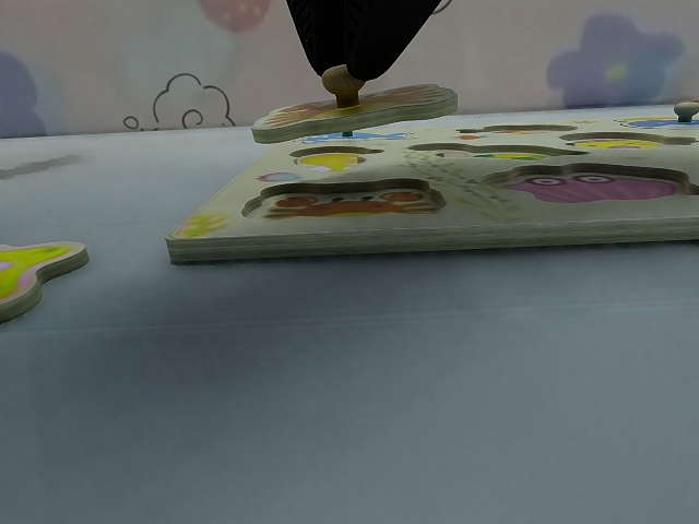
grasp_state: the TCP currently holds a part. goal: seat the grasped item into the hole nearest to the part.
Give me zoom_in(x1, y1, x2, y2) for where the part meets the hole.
zoom_in(90, 0, 520, 430)
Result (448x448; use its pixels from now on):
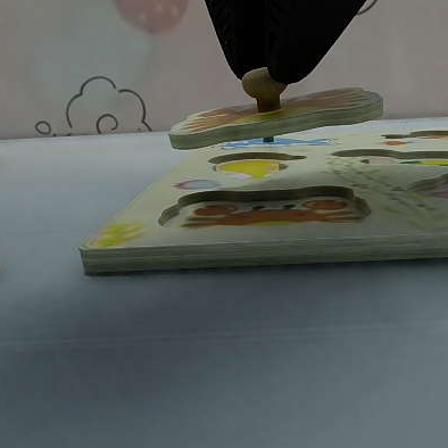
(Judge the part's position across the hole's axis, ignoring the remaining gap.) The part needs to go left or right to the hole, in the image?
Left
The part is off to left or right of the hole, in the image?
Right
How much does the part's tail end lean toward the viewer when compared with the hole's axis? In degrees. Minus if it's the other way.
5
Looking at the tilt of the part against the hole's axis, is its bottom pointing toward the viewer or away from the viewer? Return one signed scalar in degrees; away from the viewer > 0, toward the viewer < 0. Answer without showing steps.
5
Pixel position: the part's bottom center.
(275, 121)
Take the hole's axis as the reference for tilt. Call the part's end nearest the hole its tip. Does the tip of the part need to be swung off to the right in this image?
No.
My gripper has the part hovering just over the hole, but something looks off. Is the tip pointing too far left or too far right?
Too far right.
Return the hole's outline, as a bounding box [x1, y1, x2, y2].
[157, 186, 371, 228]
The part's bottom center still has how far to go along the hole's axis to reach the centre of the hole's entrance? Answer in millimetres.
23 mm
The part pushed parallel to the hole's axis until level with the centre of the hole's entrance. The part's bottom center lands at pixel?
(278, 198)
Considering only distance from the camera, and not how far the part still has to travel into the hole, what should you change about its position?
Move it closer to the camera
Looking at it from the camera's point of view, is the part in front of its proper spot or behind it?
behind
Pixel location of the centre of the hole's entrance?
(264, 204)
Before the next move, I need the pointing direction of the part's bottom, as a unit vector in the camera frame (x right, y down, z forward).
[0.16, 0.87, 0.46]
